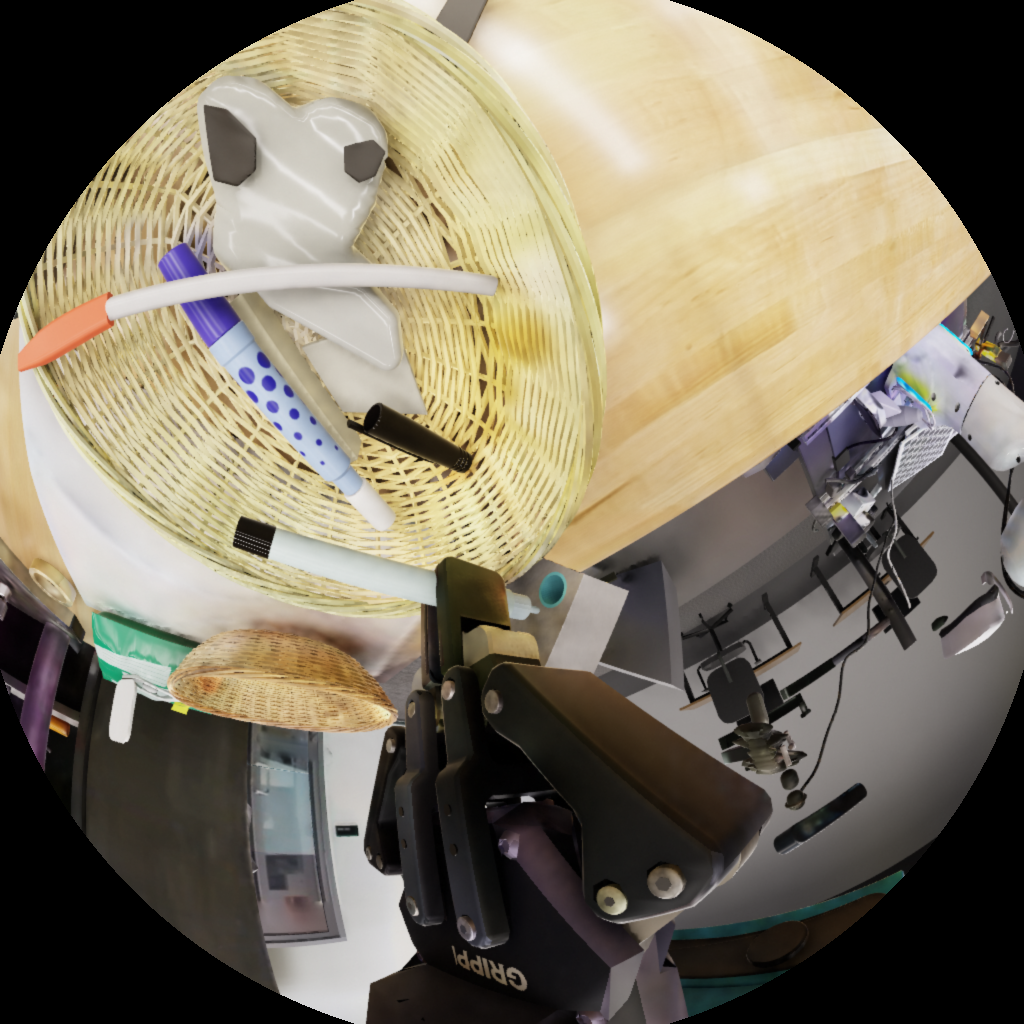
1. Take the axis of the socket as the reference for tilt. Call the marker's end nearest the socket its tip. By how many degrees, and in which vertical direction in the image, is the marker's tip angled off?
3° up
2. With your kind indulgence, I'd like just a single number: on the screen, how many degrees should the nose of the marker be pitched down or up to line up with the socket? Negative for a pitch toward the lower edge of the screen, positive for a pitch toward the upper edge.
-3°
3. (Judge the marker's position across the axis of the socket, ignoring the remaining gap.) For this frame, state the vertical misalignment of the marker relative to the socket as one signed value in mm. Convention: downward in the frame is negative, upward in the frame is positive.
-9.4 mm
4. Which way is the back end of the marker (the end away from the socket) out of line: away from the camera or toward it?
Away from the camera
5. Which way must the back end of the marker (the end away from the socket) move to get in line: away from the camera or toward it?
Toward it
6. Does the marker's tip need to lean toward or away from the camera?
It needs to lean away from the camera.
